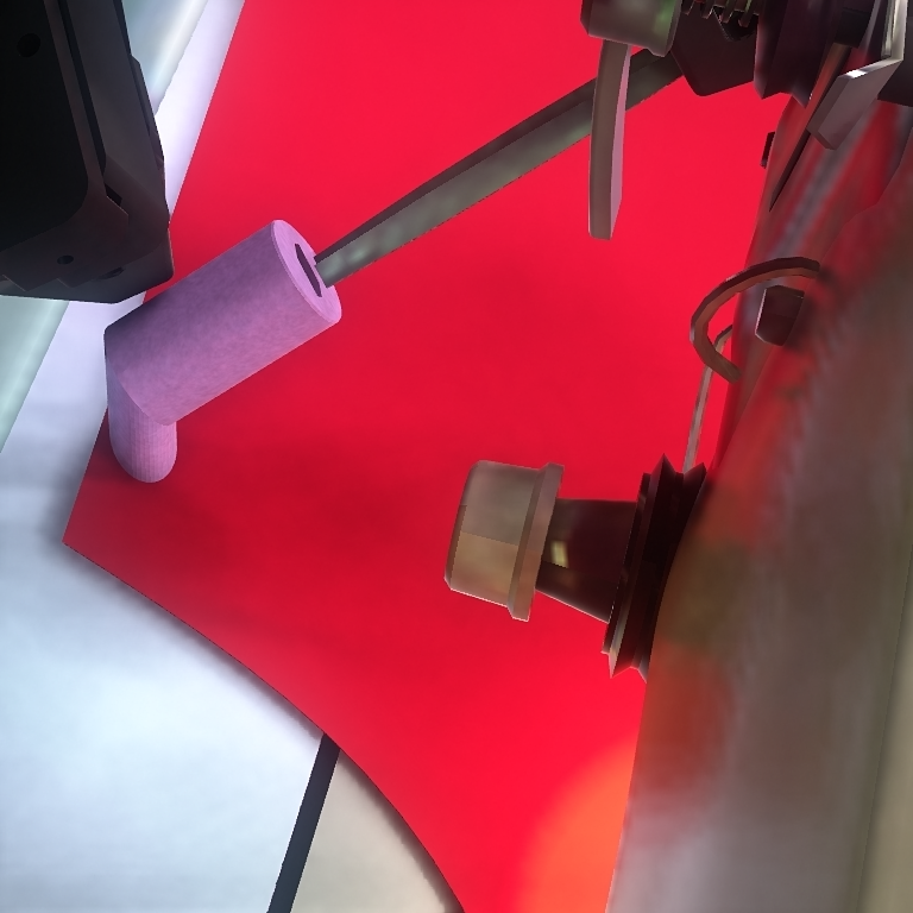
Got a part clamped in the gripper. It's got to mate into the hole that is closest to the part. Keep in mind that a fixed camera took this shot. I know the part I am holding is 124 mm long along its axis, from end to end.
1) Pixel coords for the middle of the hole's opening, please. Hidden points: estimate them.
[308, 270]

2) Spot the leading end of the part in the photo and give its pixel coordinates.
[318, 273]

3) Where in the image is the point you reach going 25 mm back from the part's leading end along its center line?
[429, 206]

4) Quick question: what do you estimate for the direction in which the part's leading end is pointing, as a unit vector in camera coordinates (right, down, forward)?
[-0.85, 0.51, 0.12]

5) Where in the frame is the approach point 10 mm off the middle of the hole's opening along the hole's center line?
[350, 243]

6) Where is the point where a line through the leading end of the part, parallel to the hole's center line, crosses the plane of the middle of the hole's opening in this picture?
[310, 278]

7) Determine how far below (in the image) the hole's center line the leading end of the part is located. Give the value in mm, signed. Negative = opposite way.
1.7

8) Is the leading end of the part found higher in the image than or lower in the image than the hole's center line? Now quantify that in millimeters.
1.7 mm lower

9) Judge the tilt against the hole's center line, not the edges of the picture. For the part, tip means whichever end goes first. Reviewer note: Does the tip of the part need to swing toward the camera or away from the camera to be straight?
The tip needs to swing 8.0° away from the camera.

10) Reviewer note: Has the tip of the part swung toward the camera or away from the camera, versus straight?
The tip has swung 8.0° toward the camera.

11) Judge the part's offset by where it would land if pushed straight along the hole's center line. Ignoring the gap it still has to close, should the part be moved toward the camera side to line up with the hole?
No

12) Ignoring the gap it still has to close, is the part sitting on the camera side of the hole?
Yes
